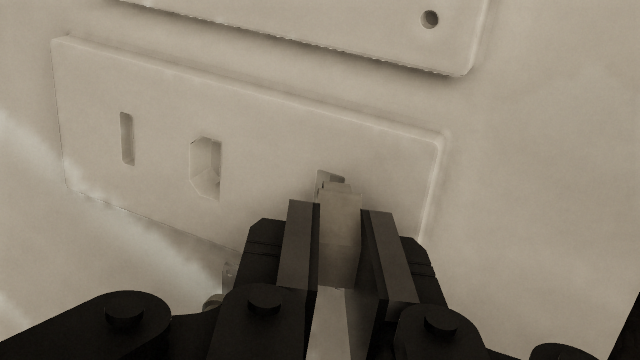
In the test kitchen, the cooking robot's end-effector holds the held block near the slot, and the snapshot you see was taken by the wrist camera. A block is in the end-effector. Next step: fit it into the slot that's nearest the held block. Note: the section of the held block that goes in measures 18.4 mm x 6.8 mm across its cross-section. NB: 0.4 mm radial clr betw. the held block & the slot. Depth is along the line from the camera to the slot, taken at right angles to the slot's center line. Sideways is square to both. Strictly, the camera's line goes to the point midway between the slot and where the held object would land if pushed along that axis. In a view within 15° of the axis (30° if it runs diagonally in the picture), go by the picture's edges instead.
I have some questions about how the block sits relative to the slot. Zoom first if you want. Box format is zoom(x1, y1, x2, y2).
zoom(220, 120, 410, 310)
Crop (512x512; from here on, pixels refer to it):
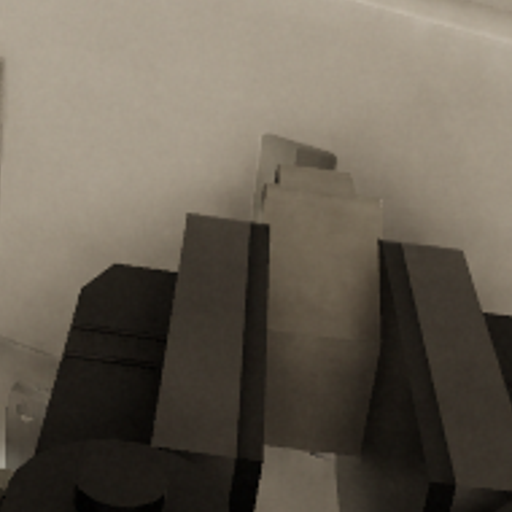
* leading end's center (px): (299,262)
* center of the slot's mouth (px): (286,233)
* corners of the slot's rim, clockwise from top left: (261,132), (336,155), (310,330), (240,306)
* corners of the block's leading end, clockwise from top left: (277,163), (352,173), (320,356), (248,347)
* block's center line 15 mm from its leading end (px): (305,333)
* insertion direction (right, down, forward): [0.41, -0.39, 0.83]
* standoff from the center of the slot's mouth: 5.9 mm
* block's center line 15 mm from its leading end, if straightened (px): (228,341)
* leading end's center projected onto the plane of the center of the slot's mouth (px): (324,234)
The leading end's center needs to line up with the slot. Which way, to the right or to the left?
left
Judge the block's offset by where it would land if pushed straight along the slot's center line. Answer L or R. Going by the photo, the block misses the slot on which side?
R
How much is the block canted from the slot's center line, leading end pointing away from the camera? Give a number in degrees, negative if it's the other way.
20.3
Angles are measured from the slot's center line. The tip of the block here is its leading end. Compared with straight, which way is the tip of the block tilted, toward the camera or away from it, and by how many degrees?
Away from the camera, 20.3°
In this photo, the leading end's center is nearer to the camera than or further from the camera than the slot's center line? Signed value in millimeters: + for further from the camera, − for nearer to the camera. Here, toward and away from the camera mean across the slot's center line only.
-2.9
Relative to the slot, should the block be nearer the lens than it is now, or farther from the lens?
Farther
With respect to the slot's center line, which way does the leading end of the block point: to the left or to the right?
left
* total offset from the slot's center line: 4.0 mm
